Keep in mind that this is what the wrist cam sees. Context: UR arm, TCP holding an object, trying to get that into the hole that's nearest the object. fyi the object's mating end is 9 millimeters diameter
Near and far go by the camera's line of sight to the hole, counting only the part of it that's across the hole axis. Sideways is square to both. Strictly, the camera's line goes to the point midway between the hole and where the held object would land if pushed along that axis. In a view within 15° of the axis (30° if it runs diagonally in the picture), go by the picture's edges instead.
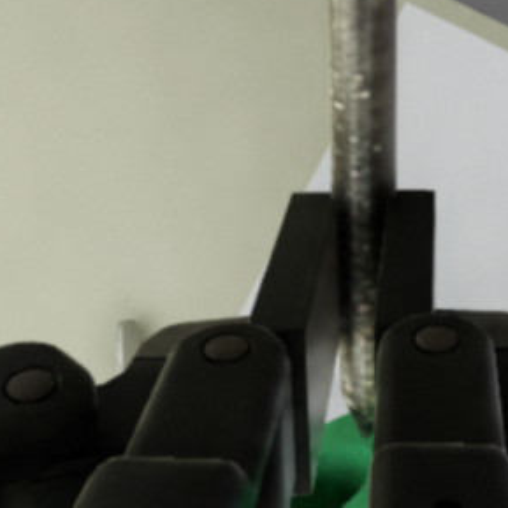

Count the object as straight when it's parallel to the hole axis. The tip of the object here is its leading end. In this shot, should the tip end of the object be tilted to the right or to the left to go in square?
It should be tilted to the right.
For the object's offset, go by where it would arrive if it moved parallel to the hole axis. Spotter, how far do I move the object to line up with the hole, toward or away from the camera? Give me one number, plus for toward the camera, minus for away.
+2.2 mm
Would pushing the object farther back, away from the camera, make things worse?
Yes
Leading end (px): (365, 436)
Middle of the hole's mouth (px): (328, 481)
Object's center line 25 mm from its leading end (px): (364, 285)
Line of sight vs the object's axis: 53°
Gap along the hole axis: 1.1 mm
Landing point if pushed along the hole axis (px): (369, 442)
